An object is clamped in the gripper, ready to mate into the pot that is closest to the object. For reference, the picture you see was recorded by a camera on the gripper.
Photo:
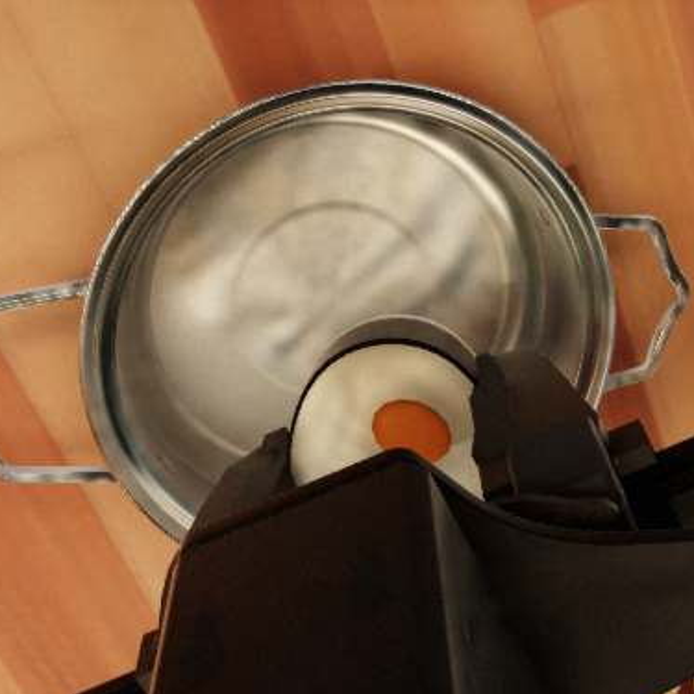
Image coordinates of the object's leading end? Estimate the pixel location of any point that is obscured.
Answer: (408, 421)
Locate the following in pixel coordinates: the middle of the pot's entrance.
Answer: (368, 352)
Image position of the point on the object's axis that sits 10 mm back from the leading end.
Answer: (406, 438)
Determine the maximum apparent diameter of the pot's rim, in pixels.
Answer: 533 px
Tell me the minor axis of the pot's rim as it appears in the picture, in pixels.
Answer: 484 px
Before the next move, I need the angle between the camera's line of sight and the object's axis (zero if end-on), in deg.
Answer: 15.9 deg
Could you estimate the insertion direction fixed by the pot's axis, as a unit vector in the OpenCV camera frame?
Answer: [-0.37, -0.35, 0.86]
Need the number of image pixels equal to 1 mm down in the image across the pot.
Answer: 5.1
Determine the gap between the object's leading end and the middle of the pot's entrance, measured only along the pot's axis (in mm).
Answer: 20.1 mm
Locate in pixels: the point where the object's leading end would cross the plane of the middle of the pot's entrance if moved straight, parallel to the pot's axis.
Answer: (381, 379)
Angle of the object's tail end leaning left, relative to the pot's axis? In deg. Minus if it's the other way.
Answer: 15.9
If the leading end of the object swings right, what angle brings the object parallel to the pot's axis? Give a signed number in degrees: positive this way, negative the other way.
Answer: -15.9
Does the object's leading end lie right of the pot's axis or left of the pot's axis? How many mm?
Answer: right, 2.0 mm
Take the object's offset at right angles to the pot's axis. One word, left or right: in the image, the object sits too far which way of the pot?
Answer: right
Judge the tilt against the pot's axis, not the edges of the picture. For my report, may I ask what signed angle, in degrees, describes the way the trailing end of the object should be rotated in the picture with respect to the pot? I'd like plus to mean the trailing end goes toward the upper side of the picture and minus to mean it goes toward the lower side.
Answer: -8.8°
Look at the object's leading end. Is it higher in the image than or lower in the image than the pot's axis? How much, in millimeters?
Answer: lower, 5.7 mm
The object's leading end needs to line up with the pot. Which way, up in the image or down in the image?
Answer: up
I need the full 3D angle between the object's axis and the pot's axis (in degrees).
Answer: 18.3 deg
